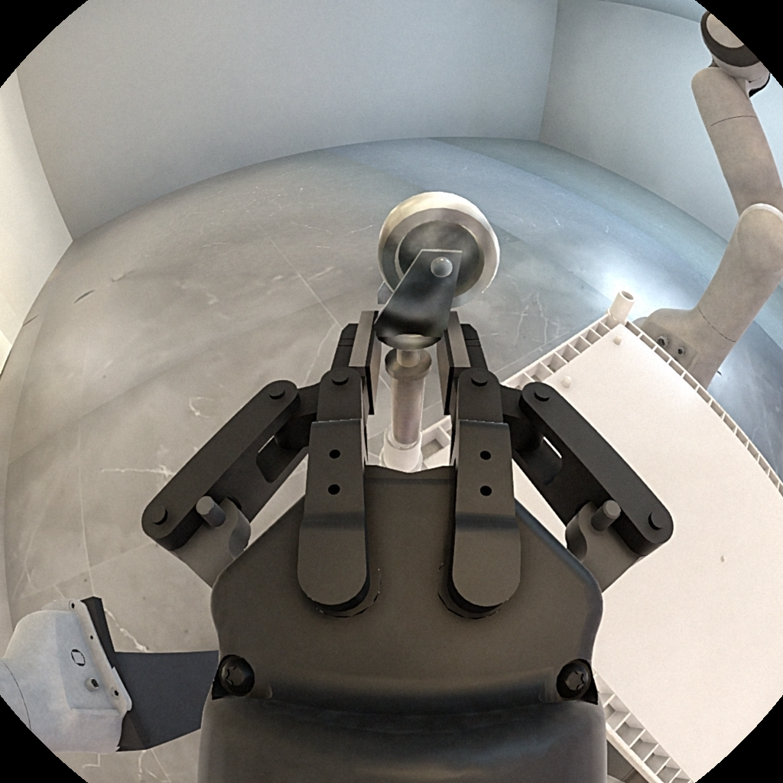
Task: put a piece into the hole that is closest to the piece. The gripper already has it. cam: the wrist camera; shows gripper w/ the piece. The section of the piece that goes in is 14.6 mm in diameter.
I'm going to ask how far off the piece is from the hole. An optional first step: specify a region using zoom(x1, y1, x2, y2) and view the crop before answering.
zoom(350, 370, 450, 470)
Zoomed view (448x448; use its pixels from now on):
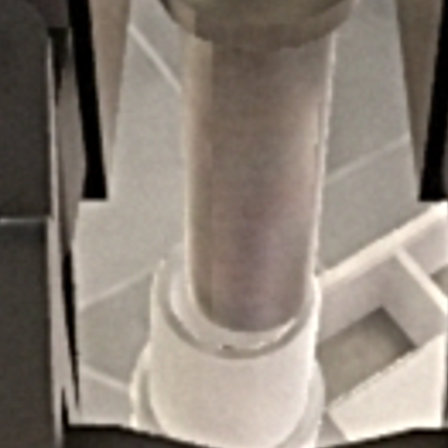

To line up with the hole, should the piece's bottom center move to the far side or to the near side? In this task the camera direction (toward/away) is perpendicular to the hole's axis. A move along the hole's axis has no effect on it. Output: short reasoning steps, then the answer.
Bottom at (249, 292), hole at (236, 290)
Gap along the axis ≈ 2.4 mm
Pushed straight in, it lands at (248, 303)
Its miss has a component of 11.8 px to the near side
Scale that way ≈ 7.27 px/mm
Offset = 11.8 / 7.27 = 1.6 mm
Answer: far side

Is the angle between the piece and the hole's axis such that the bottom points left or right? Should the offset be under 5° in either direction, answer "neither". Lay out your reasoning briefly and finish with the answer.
Bottom at (249, 292)
30 mm back along its center line: (260, 124)
If it were straight, that would be at (264, 140)
The difference has a component of 5.3 px left
At about 9.92 px/mm, that's 5.3 / 9.92 = 0.5 mm
Its back end leans asin(0.5 / 30) = 1° that way, so its bottom points right
Answer: neither
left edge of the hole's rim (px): (171, 284)
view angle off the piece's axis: 35°
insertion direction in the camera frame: [-0.01, 0.62, 0.79]
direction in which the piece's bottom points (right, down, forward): [0.00, 0.67, 0.74]
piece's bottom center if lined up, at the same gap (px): (236, 279)
